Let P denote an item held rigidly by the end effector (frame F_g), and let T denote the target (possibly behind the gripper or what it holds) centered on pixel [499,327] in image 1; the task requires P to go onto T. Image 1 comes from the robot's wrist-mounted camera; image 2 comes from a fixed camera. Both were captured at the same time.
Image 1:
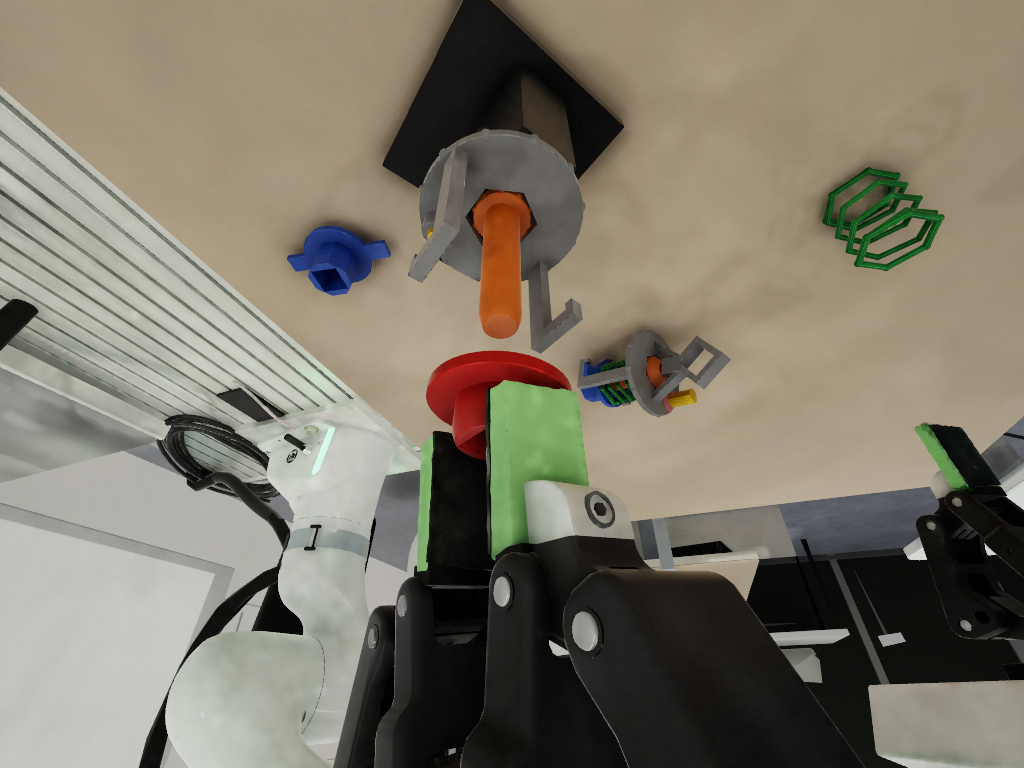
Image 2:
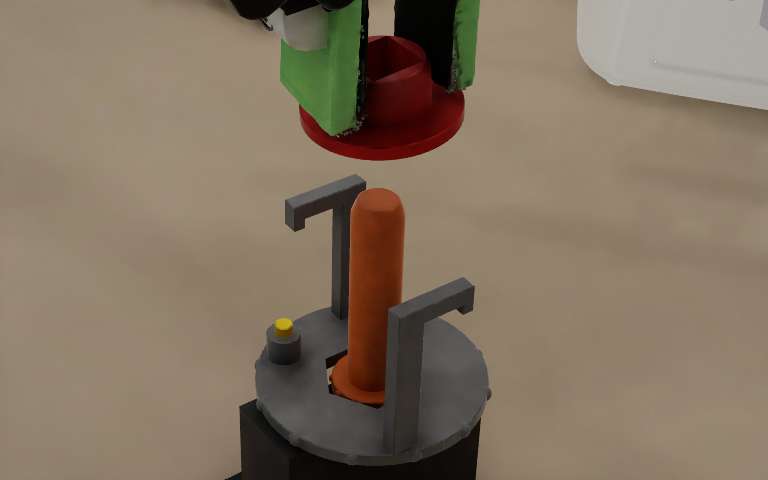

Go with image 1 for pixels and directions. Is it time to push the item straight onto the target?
No. Tilt the item's back end 2° right and 3° to the near side, pivoting on its leading end. Then slide it straight on.
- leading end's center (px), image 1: [499, 393]
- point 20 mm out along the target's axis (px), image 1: [499, 378]
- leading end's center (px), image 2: [382, 114]
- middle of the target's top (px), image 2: [378, 199]
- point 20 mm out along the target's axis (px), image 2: [380, 131]
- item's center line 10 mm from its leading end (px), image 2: [381, 79]
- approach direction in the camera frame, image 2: [-0.03, 0.81, 0.59]
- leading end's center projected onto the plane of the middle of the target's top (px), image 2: [379, 199]
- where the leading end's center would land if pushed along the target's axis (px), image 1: [500, 327]
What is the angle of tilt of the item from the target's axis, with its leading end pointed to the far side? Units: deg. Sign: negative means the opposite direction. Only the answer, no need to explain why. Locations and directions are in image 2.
+2
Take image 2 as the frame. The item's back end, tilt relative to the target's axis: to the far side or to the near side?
near side
